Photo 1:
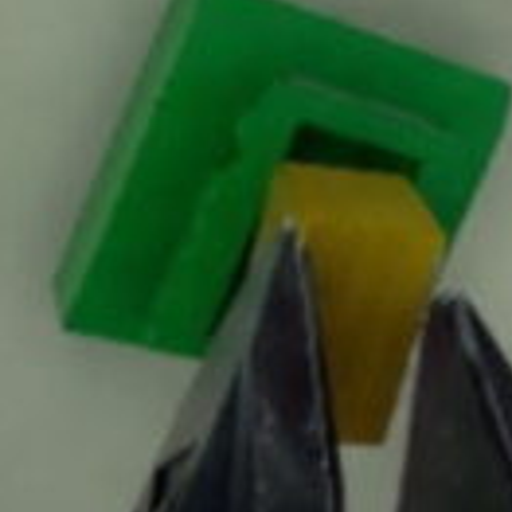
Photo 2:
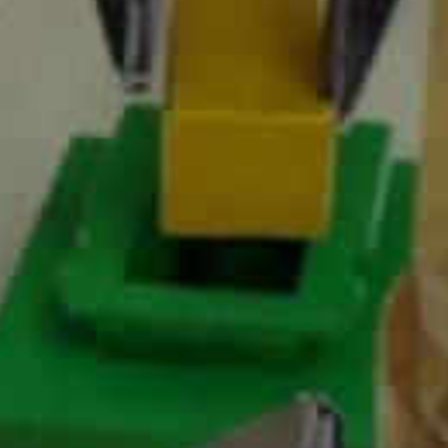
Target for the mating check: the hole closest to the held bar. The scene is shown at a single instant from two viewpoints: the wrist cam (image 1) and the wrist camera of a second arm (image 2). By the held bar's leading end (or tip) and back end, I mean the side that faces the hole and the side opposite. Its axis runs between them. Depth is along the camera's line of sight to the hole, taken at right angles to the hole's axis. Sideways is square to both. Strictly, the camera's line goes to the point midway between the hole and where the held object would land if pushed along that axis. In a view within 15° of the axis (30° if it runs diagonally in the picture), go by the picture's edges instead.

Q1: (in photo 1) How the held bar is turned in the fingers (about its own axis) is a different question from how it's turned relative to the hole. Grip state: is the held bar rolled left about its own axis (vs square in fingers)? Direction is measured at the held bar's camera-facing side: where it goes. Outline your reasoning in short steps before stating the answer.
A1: Across its leading end, its midline runs from (248, 263) to (380, 275)
Square in the fingers, that would run from (250, 254) to (377, 284)
So it's rolled about 8° left
Answer: yes
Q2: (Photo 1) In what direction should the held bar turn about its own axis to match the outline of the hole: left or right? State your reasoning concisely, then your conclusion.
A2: Across its leading end, its midline runs from (248, 263) to (380, 275)
Matched to the hole, that would run from (252, 252) to (376, 286)
So it's rolled about 10° left
Answer: right
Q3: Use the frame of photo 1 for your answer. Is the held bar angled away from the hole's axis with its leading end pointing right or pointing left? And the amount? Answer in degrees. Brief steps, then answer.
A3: Leading end at (315, 269)
10 mm back along its center line: (336, 317)
If it were straight, that would be at (345, 313)
The difference has a component of 9.3 px left
At about 9.63 px/mm, that's 9.3 / 9.63 = 1.0 mm
Its back end leans asin(1.0 / 10) = 6° that way, so its leading end points right
Answer: 6° right
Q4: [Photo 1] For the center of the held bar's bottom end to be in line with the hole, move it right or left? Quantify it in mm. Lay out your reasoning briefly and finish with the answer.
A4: Leading end at (315, 269), hole at (318, 246)
Gap along the axis ≈ 3.8 mm
Pushed straight in, it lands at (305, 254)
Its miss has a component of 15.2 px left
Scale that way ≈ 8.68 px/mm
Offset = 15.2 / 8.68 = 1.8 mm
Answer: 1.8 mm right
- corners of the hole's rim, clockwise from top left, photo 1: (298, 119), (427, 159), (336, 364), (204, 336)
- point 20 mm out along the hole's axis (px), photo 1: (380, 333)
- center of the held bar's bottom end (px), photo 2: (243, 167)
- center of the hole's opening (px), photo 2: (232, 204)
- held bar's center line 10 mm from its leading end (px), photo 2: (247, 83)
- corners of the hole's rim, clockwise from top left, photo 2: (174, 121), (335, 134), (296, 297), (116, 283)
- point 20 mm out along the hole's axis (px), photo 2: (223, 40)
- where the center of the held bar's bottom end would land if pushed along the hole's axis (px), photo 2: (244, 196)
